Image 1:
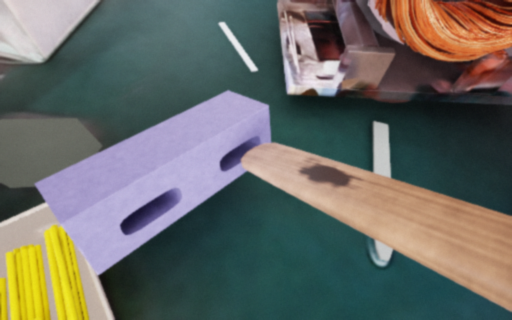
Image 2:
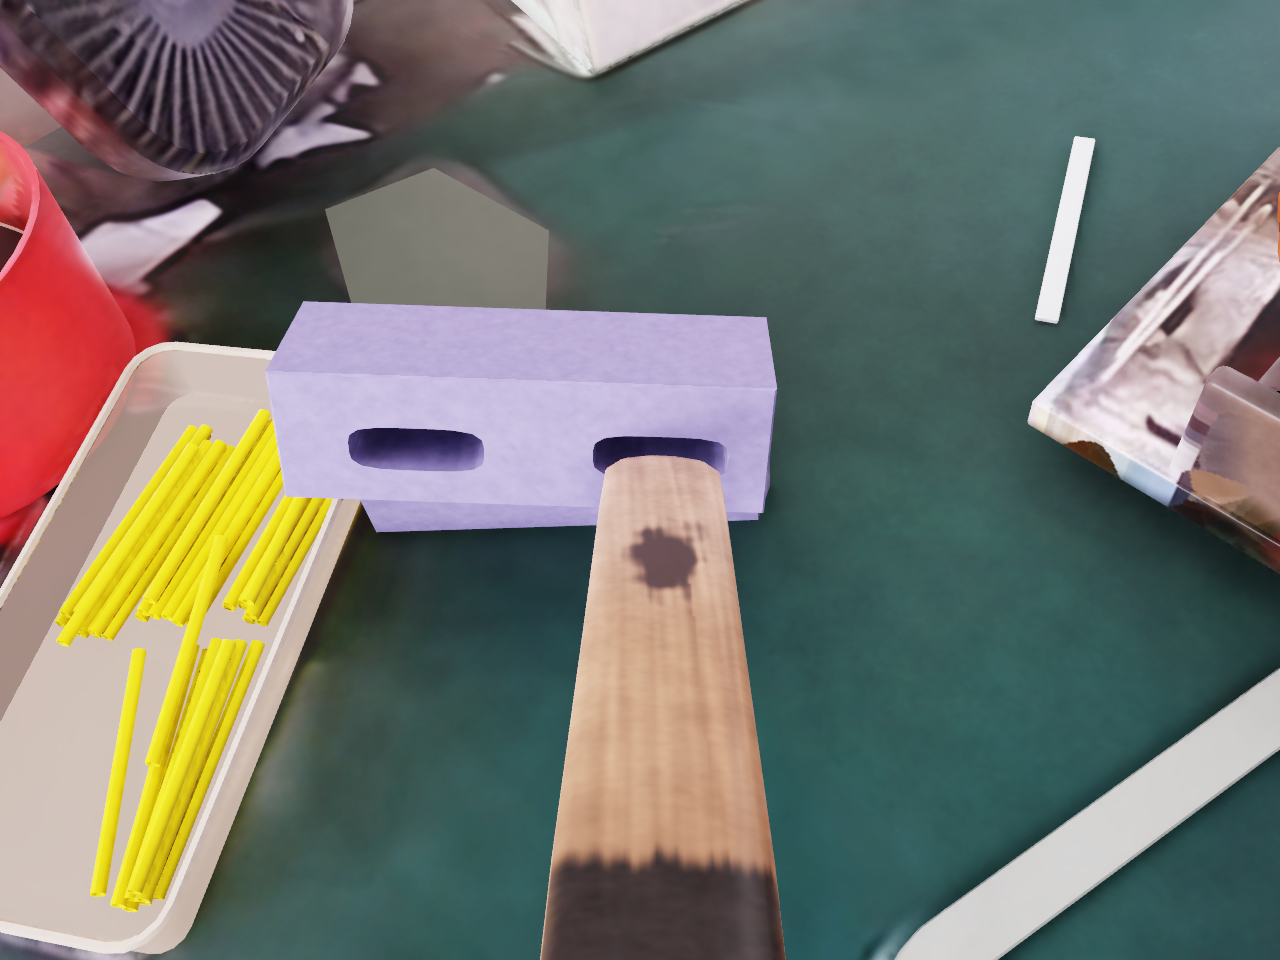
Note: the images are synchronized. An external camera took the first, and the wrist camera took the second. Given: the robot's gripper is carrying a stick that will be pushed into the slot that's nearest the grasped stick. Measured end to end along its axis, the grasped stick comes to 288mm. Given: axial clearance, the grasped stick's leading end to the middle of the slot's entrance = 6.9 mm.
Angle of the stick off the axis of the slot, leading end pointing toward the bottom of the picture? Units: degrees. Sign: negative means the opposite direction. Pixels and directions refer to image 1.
3
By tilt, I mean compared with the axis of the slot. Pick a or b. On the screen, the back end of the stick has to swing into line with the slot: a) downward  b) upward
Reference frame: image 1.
a
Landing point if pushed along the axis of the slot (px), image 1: [240, 146]
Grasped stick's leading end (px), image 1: [250, 151]
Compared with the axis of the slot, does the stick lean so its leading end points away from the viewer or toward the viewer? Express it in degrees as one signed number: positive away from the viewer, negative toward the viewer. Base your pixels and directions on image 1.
4
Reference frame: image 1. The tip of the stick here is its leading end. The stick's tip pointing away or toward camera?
away
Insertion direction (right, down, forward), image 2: [0.02, -0.56, 0.83]
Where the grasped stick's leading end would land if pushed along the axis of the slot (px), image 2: [662, 440]
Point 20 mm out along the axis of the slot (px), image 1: [271, 169]
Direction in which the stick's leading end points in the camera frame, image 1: [-0.70, -0.30, 0.65]
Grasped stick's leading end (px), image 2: [662, 459]
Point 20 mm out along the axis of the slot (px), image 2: [660, 516]
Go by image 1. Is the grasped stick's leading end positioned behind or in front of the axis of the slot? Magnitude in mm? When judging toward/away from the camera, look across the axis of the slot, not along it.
3 mm in front
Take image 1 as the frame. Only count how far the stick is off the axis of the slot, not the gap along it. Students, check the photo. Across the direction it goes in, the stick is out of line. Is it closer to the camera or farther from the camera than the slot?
Closer
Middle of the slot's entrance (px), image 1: [241, 153]
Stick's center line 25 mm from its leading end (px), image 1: [292, 168]
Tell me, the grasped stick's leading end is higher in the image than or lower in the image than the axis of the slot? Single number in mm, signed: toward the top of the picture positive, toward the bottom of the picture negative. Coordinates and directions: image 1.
3
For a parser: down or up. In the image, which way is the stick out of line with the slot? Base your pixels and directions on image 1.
up
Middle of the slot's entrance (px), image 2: [660, 458]
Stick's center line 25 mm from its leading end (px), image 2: [662, 525]
